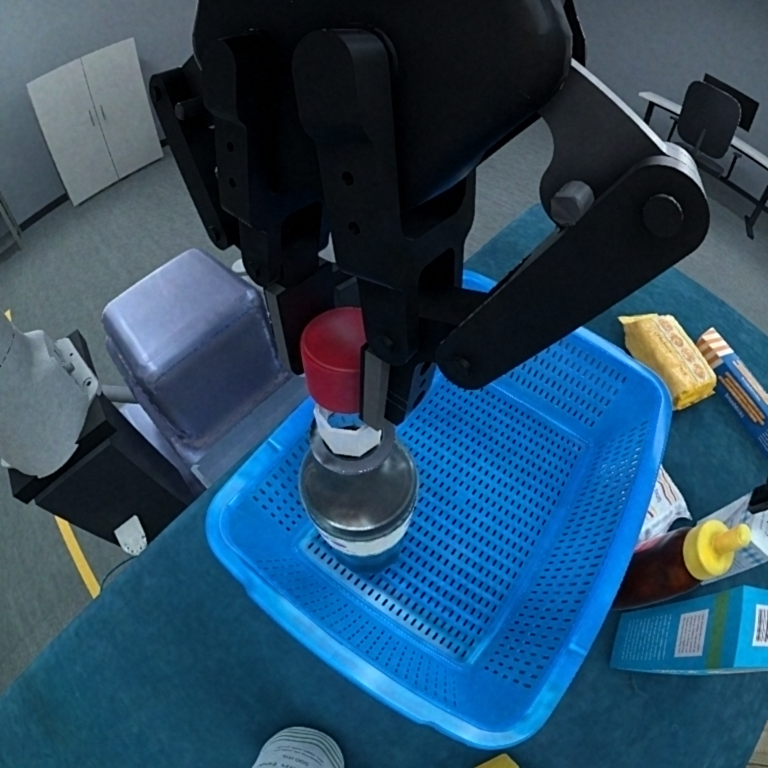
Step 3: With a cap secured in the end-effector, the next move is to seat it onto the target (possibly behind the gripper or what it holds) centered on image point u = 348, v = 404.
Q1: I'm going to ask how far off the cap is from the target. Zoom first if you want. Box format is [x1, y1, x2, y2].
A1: [270, 320, 420, 470]
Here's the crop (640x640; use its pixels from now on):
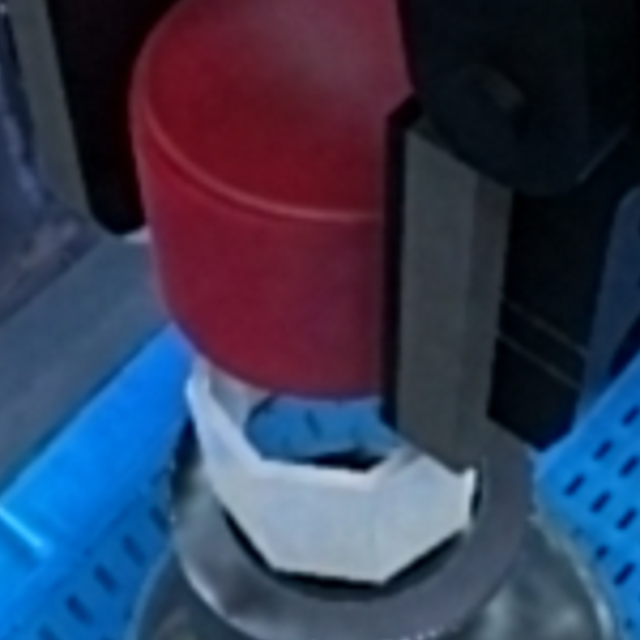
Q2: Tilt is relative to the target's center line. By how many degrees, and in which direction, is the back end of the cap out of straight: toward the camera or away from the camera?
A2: 3°, away from the camera
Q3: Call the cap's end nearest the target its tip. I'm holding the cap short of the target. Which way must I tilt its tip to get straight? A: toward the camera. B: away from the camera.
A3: B
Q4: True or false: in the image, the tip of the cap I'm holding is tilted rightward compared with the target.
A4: False
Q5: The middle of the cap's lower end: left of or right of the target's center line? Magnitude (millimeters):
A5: 1.1 mm right
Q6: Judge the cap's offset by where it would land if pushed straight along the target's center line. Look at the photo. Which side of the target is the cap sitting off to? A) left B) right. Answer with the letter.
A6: B
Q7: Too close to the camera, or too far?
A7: Too far.
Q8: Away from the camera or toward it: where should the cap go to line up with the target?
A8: Toward it
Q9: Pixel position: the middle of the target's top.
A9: (335, 359)
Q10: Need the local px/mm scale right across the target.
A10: 12.5
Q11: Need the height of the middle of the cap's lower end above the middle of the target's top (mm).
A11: 3.5
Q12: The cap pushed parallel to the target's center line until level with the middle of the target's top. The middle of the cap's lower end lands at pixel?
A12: (339, 276)
